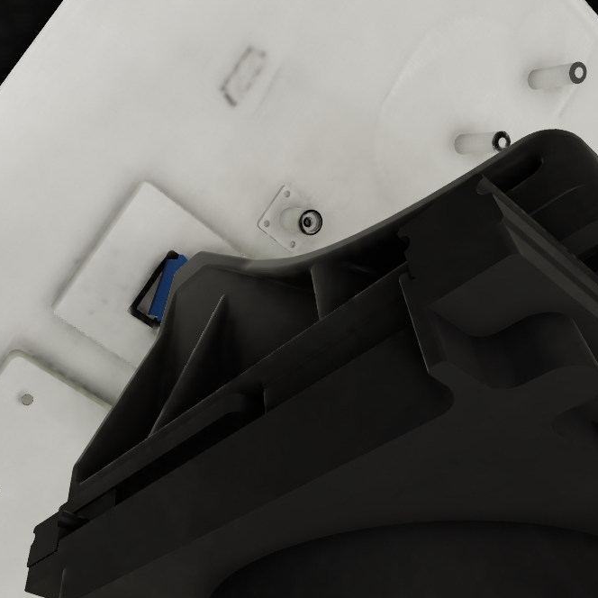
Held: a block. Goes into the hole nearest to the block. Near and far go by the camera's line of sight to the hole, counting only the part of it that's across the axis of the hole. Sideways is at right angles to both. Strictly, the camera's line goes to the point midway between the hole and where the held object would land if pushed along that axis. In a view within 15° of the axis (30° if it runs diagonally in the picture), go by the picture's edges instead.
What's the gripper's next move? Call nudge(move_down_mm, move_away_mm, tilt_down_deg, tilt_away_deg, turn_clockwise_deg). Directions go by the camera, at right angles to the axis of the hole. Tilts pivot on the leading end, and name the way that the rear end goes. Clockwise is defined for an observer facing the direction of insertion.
nudge(0.5, 0.5, 10, -5, 13)
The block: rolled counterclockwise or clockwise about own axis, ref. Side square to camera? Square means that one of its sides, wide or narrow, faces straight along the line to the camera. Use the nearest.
clockwise
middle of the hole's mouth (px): (162, 289)
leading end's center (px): (165, 289)
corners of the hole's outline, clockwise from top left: (170, 258), (188, 271), (153, 320), (135, 308)
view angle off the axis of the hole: 19 degrees
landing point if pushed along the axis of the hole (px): (161, 287)
